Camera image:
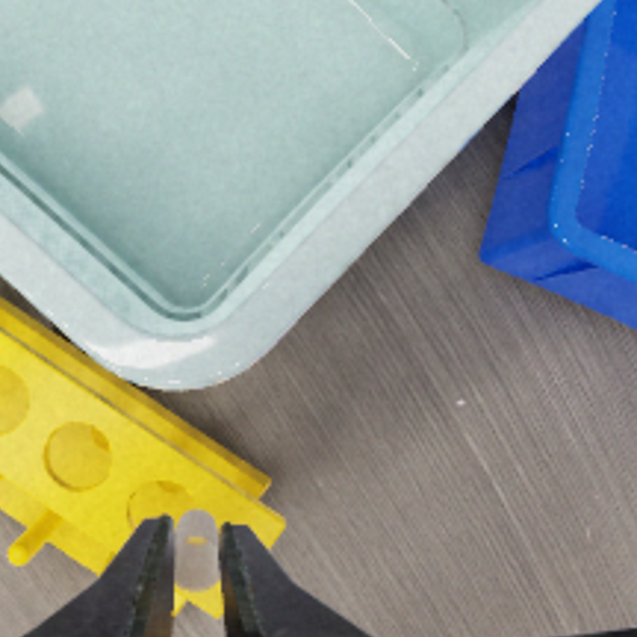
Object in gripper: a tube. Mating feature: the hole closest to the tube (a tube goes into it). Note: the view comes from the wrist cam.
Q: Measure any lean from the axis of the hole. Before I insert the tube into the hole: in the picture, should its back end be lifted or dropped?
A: Dropped
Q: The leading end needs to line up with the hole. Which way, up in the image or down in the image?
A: Up
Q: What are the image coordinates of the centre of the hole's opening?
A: (162, 513)
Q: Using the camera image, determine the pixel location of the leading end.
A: (196, 526)
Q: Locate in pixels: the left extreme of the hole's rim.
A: (127, 513)
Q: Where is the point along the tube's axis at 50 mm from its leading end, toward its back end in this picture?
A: (196, 547)
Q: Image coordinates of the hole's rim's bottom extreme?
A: (162, 547)
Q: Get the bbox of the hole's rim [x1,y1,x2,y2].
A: [127, 479, 196, 547]
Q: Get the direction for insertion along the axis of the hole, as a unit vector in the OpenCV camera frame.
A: [0.00, -0.11, 0.99]
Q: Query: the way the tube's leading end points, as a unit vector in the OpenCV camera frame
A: [-0.01, 0.02, 1.00]
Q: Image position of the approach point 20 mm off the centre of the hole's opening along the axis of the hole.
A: (157, 528)
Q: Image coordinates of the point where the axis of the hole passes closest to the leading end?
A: (160, 520)
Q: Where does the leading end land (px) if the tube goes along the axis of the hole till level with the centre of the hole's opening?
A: (197, 519)
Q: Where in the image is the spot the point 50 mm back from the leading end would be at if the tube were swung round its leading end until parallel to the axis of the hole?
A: (194, 574)
